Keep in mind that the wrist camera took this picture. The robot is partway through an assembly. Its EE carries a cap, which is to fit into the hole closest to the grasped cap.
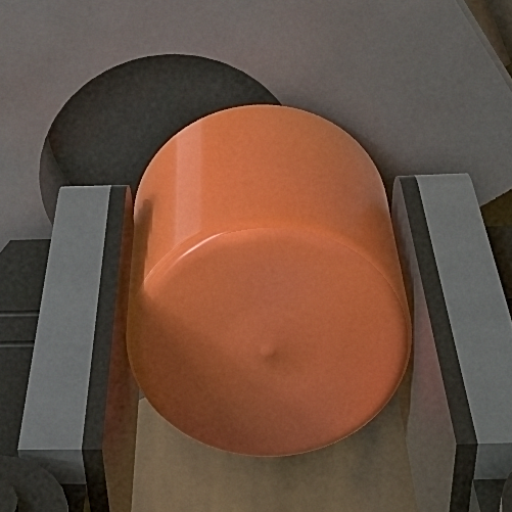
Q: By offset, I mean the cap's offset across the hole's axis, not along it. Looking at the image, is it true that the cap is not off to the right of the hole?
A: No

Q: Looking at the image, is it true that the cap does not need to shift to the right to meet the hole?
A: Yes

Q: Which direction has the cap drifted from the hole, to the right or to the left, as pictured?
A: It has drifted to the right.

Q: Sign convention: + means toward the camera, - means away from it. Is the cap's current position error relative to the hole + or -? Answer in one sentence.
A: The error is -.

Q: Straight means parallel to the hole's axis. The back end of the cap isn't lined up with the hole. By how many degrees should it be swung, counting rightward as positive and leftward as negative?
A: +3°

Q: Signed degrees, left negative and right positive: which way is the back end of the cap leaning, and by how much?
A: -3°
